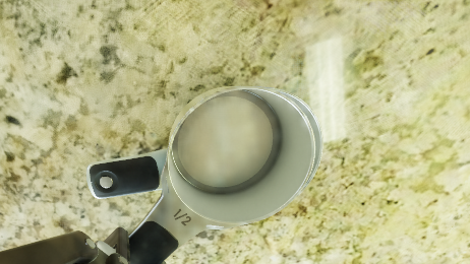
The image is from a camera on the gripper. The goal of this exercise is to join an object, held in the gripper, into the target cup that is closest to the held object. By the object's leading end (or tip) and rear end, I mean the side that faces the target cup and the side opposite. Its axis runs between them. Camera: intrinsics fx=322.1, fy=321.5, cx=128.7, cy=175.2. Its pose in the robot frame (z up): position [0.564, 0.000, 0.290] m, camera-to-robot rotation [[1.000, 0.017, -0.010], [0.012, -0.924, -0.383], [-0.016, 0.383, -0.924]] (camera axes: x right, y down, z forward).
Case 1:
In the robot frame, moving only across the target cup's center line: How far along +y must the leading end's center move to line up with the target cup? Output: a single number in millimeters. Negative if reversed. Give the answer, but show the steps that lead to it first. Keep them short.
Move right ≈ 21.1 mm, along [1.00, 0.01, 0.00]
Move toward the bottom of the picture ≈ 11.5 mm, along [0.01, -1.00, 0.00]
y: 21.1 × 0.01 + 11.5 × -1.0 = -11.3 mm
Answer: -11.3
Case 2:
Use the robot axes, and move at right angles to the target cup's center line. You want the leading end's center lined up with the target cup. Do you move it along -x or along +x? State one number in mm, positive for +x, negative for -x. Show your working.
Move right ≈ 21.1 mm, along [1.00, 0.01, 0.00]
Move toward the bottom of the picture ≈ 11.5 mm, along [0.01, -1.00, 0.00]
x: 21.1 × 1.0 + 11.5 × 0.01 = 21.2 mm
Answer: 21.2
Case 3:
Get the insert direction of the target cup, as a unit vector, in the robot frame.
[0.00, 0.00, -1.00]
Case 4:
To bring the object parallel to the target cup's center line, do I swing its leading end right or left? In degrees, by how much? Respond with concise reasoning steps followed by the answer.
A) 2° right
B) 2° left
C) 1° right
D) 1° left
Leading end at (224, 143)
30 mm back along its center line: (237, 158)
If it were straight, that would be at (239, 160)
The difference has a component of 2.4 px left
At about 1.97 px/mm, that's 2.4 / 1.97 = 1.2 mm
Its rear end leans asin(1.2 / 30) = 2° that way, so its leading end points right
Answer: B
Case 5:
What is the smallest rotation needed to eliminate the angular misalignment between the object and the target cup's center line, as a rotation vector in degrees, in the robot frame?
[2, 2, 0]
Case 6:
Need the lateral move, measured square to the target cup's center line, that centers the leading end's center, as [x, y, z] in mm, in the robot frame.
[21.3, -11.2, 0.0]
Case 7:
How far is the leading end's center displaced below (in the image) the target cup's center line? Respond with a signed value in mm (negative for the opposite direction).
-11.5
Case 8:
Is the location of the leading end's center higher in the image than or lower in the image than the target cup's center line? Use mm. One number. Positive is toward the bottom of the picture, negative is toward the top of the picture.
-11.5
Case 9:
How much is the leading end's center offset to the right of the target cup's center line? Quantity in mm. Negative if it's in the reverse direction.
-21.1
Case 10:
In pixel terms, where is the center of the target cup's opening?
(252, 157)
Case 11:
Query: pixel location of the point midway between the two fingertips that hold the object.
(131, 256)
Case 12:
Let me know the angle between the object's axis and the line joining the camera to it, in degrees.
19°
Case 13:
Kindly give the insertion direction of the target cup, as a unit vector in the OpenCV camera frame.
[0.02, -0.38, 0.92]
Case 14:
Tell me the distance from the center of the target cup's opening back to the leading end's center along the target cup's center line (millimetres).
8.0 mm
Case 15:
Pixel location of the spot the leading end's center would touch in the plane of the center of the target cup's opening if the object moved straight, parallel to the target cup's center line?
(221, 139)
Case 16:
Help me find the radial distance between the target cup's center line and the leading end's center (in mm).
24.0 mm
